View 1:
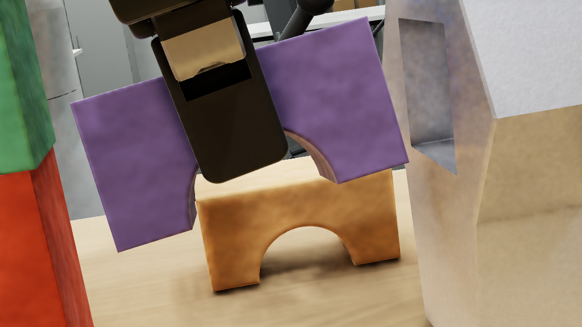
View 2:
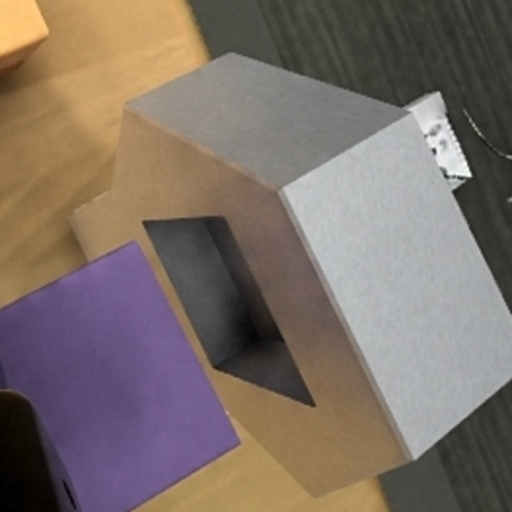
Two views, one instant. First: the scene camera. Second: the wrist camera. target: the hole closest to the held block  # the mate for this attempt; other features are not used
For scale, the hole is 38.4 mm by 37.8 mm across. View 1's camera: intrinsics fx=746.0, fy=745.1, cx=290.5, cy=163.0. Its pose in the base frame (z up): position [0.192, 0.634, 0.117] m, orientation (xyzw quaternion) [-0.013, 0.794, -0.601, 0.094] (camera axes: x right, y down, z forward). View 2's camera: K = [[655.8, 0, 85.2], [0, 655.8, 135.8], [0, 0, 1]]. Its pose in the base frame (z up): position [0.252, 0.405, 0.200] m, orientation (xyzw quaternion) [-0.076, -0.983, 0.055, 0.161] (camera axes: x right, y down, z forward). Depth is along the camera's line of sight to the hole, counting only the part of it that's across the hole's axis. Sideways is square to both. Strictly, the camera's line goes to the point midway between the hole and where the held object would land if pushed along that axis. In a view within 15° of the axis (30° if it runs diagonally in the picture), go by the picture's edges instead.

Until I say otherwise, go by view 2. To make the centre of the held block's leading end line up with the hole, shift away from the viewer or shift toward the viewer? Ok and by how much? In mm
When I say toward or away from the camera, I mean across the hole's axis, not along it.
away, 2.0 mm

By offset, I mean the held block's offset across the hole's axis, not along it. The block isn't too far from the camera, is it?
No, it isn't.

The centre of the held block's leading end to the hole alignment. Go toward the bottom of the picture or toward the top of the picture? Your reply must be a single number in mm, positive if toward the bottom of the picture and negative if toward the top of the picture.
0.2

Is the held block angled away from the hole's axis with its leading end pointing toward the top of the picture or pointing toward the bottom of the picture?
down

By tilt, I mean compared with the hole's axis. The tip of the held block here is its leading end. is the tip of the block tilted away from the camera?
no

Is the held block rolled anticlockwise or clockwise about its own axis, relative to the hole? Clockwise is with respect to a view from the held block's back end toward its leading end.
anticlockwise

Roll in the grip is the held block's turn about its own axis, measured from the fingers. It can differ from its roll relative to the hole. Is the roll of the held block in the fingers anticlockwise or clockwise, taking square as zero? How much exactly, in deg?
anticlockwise, 14 degrees
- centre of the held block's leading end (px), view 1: (374,92)
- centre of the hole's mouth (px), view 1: (425,91)
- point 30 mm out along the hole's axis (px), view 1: (317,109)
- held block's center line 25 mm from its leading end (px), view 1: (285,119)
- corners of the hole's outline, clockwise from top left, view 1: (397,17), (444,23), (457,176), (410,146)
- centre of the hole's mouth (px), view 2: (217,302)
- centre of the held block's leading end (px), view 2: (163,334)
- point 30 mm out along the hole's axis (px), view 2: (92,381)
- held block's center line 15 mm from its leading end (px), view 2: (95,372)
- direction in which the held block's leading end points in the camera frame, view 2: [0.89, -0.42, 0.21]
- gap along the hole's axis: 14.0 mm
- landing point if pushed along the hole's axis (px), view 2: (219,299)
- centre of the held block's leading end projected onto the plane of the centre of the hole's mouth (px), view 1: (423,84)

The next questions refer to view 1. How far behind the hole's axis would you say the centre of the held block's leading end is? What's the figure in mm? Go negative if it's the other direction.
0.5
